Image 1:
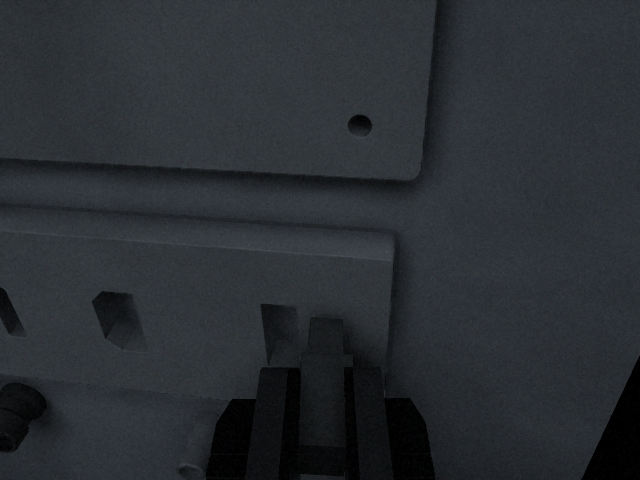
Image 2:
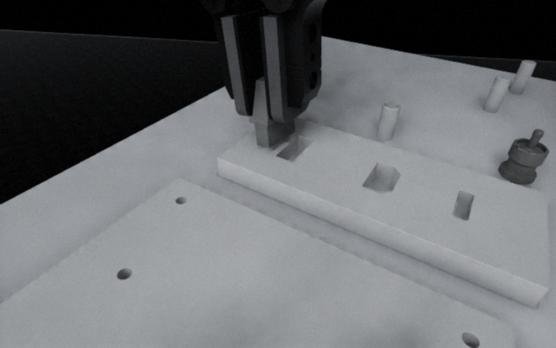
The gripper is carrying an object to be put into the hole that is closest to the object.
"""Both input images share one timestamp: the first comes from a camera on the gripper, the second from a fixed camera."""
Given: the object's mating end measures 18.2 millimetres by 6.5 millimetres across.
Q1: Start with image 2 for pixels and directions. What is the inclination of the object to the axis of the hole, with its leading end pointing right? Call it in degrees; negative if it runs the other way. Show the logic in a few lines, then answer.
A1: Leading end at (276, 137)
10 mm back along its center line: (274, 115)
If it were straight, that would be at (277, 116)
The difference has a component of 2.7 px left
At about 2.45 px/mm, that's 2.7 / 2.45 = 1.1 mm
Its tail end leans asin(1.1 / 10) = 6° that way, so its leading end points right
Final answer: 6

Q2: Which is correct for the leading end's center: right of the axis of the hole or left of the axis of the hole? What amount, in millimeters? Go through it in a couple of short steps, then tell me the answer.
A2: Leading end at (276, 137), hole at (295, 147)
Gap along the axis ≈ 1.6 mm
Pushed straight in, it lands at (276, 141)
Its miss has a component of 19.5 px left
Scale that way ≈ 2.38 px/mm
Offset = 19.5 / 2.38 = 8.2 mm
Final answer: left, 8.2 mm

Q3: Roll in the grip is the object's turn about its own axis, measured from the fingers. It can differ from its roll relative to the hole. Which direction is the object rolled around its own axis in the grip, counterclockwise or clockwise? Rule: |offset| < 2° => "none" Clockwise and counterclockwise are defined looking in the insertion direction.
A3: clockwise

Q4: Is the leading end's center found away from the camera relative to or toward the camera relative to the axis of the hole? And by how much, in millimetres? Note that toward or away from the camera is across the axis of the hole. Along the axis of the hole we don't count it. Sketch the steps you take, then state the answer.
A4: Image 2: leading end at (276, 137), hole at (295, 147)
Image 1: leading end at (322, 348), hole at (281, 338)
Let g be the gap along the axis, d the offset away from image 2's camera, and s the offset to the right in image 2
s ≈ -8.2 mm
In image 2 it looks 3.5 mm out along the axis: 0.84 g + 0.53 d + 0.02 s = 3.5
In image 1 it looks 8.9 mm across the axis (right is positive): 0.68 d - 0.73 s = 8.9
Solving: g = 1.7 mm, d = 4.3 mm
Final answer: away, 4.3 mm

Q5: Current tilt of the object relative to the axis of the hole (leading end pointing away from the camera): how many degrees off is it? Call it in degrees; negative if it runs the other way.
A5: -5

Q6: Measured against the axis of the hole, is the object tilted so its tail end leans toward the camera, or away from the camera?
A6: away

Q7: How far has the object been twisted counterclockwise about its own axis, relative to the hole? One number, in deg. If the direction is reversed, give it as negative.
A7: -7

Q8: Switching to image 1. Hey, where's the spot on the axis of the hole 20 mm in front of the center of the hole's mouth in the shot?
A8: (259, 417)

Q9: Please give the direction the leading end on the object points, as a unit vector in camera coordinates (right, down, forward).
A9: [0.01, -0.62, 0.79]

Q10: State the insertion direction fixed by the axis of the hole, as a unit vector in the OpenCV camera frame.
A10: [0.15, -0.59, 0.79]

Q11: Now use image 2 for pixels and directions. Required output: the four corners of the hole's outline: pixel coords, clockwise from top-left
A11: (275, 155), (298, 134), (314, 140), (292, 161)

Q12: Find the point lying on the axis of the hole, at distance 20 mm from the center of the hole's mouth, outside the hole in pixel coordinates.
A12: (298, 103)

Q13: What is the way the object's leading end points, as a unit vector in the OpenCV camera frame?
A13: [0.07, 0.85, 0.52]

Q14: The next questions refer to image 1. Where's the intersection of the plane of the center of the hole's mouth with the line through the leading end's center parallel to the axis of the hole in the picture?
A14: (323, 342)
